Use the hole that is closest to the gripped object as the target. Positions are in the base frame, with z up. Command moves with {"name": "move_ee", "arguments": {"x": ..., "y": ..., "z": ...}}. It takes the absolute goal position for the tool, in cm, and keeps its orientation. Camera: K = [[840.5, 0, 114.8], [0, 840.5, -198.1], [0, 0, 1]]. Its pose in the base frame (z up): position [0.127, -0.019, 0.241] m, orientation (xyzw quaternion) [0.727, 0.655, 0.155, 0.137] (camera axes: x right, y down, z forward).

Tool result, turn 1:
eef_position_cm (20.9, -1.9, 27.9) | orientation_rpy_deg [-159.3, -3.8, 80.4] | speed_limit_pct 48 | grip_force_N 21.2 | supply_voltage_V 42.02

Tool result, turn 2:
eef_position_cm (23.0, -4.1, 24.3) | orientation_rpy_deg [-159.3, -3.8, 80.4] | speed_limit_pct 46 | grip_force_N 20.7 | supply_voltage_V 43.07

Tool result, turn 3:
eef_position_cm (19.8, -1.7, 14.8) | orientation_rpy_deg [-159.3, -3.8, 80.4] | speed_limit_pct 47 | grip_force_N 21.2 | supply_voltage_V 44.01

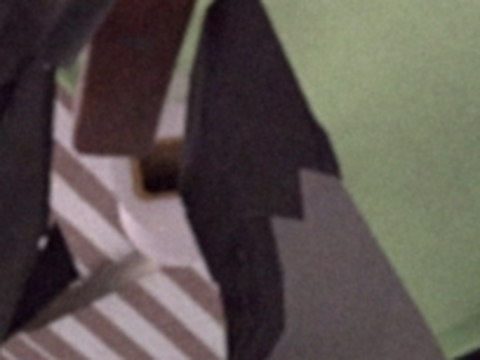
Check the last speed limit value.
47%
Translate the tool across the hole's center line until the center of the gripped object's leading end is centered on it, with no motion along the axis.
{"name": "move_ee", "arguments": {"x": 19.2, "y": -0.3, "z": 13.6}}
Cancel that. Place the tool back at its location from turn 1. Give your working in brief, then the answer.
Now at (19.8, -1.7, 14.8)
Move by (1.1, -0.2, 13.1)
x: 19.8 + 1.1 = 20.9
y: -1.7 - 0.2 = -1.9
z: 14.8 + 13.1 = 27.9
So: {"name": "move_ee", "arguments": {"x": 20.9, "y": -1.9, "z": 27.9}}
